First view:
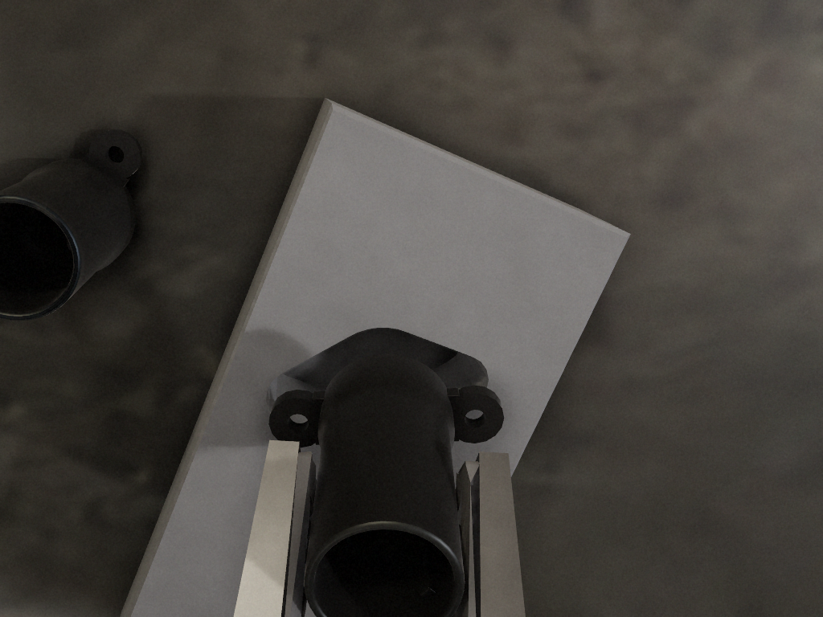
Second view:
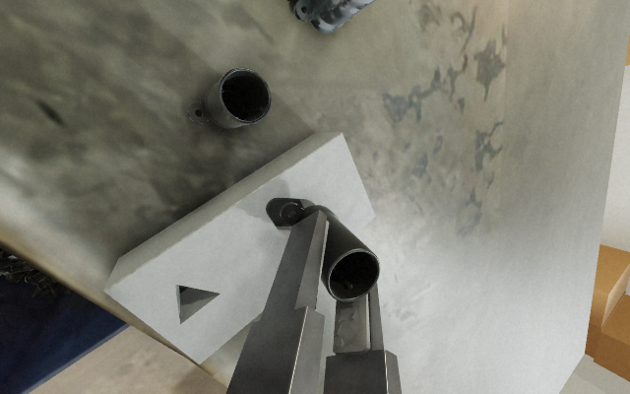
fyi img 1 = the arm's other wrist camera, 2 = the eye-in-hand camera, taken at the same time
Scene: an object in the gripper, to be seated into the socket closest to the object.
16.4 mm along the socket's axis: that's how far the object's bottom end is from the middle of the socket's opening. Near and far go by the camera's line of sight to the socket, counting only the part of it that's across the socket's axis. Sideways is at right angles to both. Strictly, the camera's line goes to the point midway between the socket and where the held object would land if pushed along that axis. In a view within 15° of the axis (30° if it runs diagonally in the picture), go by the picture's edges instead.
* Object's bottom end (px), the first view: (386, 412)
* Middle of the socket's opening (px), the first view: (379, 389)
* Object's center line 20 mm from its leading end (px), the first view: (385, 477)
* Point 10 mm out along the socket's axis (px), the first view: (384, 409)
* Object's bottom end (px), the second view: (314, 226)
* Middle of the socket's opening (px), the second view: (299, 220)
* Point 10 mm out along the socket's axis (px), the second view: (307, 226)
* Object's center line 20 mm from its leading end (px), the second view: (328, 244)
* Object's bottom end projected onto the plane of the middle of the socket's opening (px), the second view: (301, 217)
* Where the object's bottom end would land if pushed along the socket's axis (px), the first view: (377, 380)

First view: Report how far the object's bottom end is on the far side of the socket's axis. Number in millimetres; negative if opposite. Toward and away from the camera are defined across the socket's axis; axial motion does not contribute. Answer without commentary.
-2.1

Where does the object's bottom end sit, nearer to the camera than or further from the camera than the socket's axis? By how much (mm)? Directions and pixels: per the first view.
Nearer, 2.1 mm

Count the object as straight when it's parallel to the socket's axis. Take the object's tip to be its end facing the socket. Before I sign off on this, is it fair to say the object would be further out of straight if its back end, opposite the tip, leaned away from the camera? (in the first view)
Yes

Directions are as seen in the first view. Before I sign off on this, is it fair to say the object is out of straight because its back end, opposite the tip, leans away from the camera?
Yes

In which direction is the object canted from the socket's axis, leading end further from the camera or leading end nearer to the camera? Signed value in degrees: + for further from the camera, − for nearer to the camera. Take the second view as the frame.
6

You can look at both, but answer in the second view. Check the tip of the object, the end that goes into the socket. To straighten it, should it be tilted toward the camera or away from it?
Toward the camera

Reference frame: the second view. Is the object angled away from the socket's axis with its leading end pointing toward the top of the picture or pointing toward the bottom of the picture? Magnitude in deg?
Up, 8 degrees

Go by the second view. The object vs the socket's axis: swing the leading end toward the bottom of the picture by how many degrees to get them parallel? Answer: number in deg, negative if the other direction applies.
8
